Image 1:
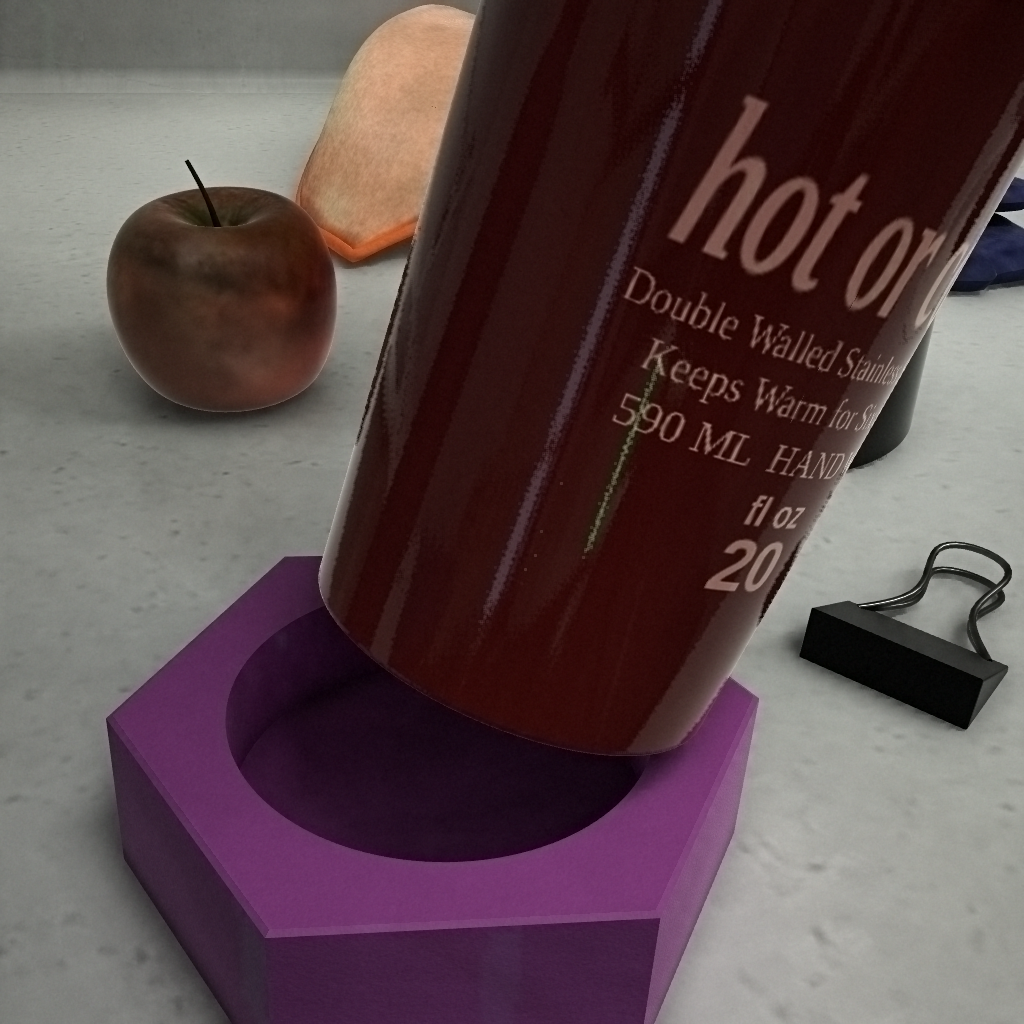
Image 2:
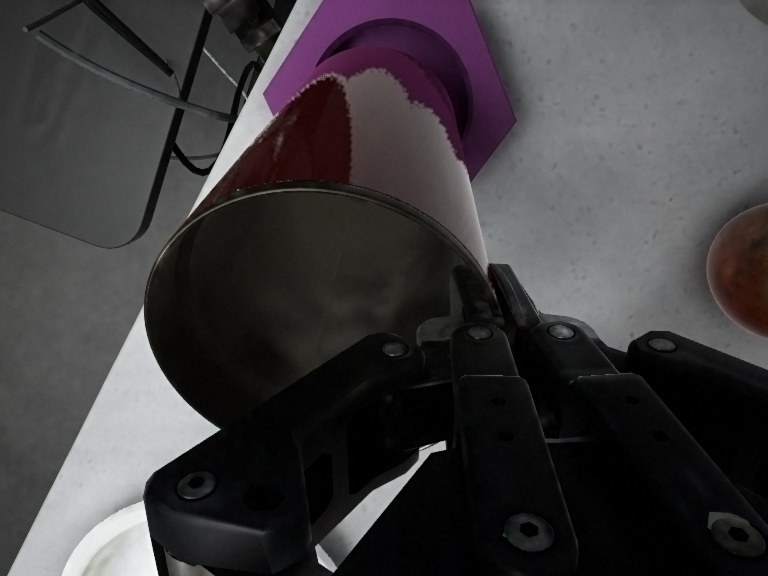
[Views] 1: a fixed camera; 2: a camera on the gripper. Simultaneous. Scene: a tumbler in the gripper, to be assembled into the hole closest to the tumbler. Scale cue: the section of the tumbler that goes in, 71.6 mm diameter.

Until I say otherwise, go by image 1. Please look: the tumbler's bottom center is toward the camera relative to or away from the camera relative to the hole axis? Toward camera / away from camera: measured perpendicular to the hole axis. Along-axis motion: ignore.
Away
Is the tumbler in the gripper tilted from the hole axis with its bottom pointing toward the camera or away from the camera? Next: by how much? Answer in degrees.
Toward, 12 deg
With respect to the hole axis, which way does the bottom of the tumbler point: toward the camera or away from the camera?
Toward
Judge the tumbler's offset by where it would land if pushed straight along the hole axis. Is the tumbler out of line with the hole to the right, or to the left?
right
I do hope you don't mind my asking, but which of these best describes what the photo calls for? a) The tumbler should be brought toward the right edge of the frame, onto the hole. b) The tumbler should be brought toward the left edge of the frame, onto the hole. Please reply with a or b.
b
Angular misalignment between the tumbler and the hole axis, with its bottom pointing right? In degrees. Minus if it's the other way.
-18
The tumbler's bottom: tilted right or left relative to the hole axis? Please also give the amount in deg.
Left, 18 deg
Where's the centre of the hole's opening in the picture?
(442, 705)
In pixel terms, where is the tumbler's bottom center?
(511, 640)
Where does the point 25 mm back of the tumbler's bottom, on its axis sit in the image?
(566, 510)
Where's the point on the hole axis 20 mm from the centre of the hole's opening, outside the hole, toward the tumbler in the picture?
(445, 611)
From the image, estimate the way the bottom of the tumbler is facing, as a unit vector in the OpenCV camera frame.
[-0.36, 0.88, 0.30]
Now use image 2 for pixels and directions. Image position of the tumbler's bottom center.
(374, 129)
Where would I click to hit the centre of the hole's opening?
(390, 107)
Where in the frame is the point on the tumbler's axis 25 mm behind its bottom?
(368, 153)
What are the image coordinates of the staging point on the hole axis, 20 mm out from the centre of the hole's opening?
(389, 106)
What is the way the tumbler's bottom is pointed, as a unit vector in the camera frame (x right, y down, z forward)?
[0.08, -0.58, 0.81]
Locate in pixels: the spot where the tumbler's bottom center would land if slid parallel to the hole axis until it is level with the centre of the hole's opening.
(375, 128)
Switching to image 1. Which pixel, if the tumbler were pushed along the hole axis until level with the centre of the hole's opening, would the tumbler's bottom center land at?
(507, 703)
